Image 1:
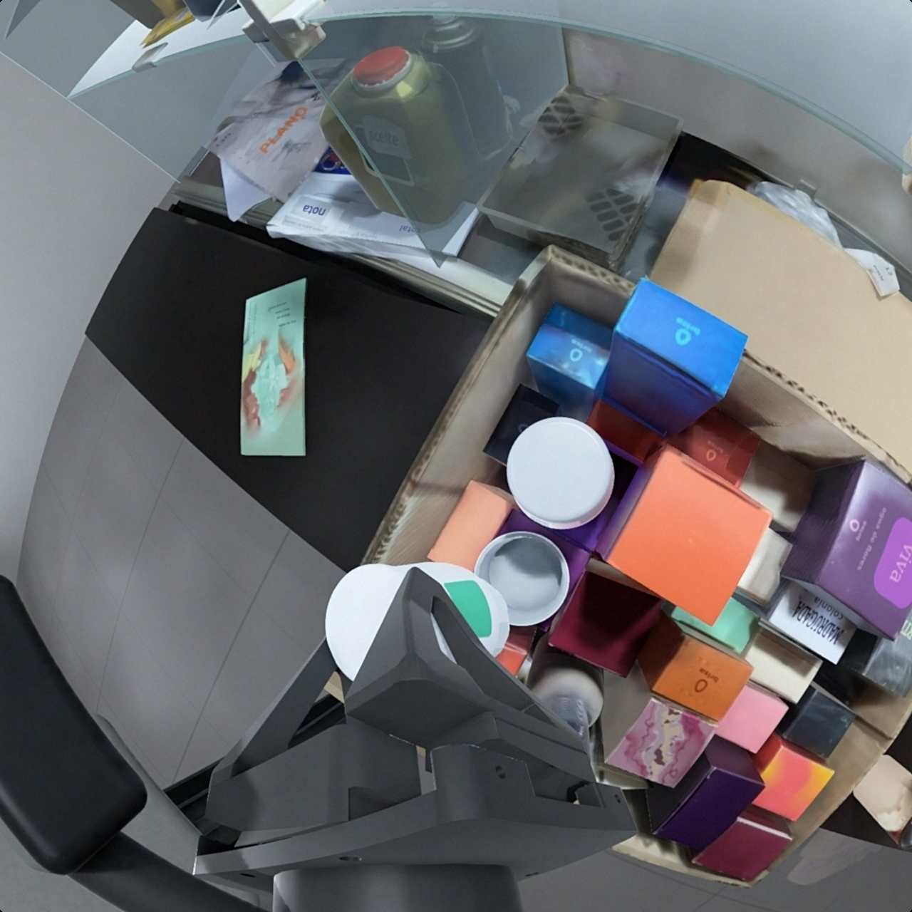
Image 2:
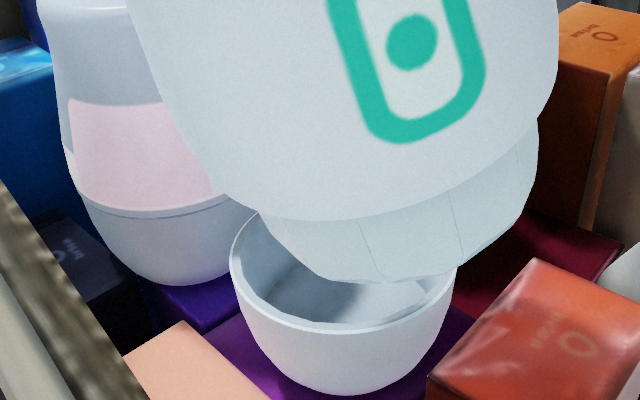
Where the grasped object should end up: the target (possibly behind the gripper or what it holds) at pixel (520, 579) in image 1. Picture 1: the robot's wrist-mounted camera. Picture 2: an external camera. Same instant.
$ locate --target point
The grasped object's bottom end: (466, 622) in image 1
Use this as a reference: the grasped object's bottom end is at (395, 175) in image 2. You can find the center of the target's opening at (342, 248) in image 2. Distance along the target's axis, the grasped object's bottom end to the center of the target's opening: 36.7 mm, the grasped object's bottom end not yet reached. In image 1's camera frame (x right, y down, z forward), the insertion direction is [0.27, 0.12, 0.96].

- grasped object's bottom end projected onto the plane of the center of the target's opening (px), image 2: (393, 326)

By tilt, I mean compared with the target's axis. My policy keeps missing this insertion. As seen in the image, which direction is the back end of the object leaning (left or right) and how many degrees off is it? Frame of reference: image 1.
Left, 15 degrees

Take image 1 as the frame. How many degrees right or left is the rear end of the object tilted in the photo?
15° left.
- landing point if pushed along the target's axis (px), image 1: (482, 606)
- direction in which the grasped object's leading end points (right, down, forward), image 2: [0.30, 0.65, 0.70]
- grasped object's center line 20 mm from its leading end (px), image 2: (366, 85)
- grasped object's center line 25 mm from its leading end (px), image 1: (439, 624)
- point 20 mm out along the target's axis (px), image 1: (515, 585)

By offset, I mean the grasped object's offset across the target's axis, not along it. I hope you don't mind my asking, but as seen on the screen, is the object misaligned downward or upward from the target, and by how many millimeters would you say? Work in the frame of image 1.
Downward, 16.5 mm

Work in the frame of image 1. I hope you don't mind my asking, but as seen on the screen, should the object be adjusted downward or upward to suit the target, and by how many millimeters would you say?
Upward, 16.5 mm

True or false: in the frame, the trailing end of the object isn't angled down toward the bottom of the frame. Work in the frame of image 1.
True
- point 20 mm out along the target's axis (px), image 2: (339, 177)
